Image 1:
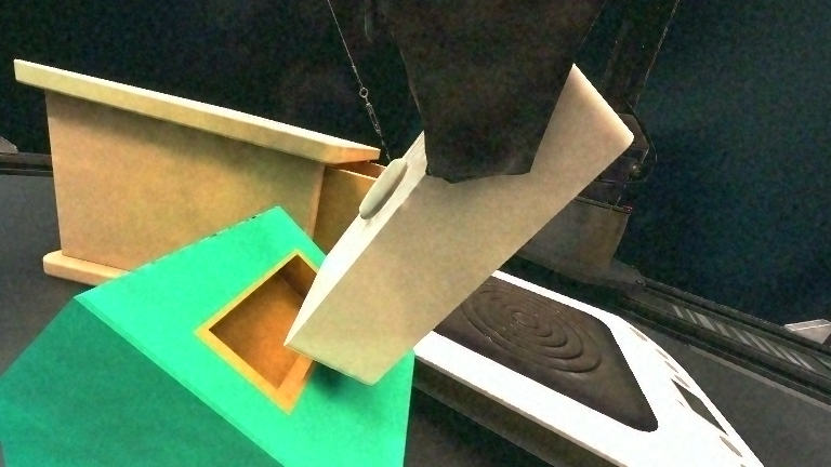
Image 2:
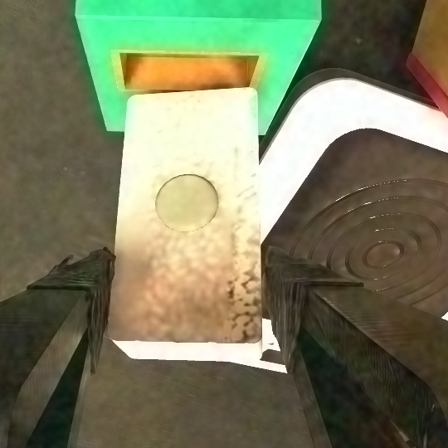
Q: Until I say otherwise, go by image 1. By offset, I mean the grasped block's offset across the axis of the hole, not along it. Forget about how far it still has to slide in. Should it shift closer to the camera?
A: Yes
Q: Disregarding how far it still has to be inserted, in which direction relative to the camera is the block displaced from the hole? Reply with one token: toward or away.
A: away
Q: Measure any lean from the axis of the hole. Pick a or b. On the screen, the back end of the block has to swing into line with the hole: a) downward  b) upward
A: a
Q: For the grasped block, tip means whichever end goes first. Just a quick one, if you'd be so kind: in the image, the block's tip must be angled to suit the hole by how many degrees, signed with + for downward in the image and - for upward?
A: -12°
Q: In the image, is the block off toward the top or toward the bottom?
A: Bottom
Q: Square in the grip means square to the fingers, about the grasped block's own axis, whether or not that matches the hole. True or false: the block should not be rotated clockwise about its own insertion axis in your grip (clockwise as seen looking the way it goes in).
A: False
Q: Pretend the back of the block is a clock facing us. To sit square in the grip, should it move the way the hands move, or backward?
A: It should move the way the hands move, 10°.
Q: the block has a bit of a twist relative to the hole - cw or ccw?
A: ccw
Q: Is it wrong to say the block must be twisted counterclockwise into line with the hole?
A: Yes
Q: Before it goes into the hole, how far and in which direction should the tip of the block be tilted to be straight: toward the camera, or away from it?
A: 4° toward the camera
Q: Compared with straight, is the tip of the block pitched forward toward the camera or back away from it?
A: The tip is pitched back away from the camera.
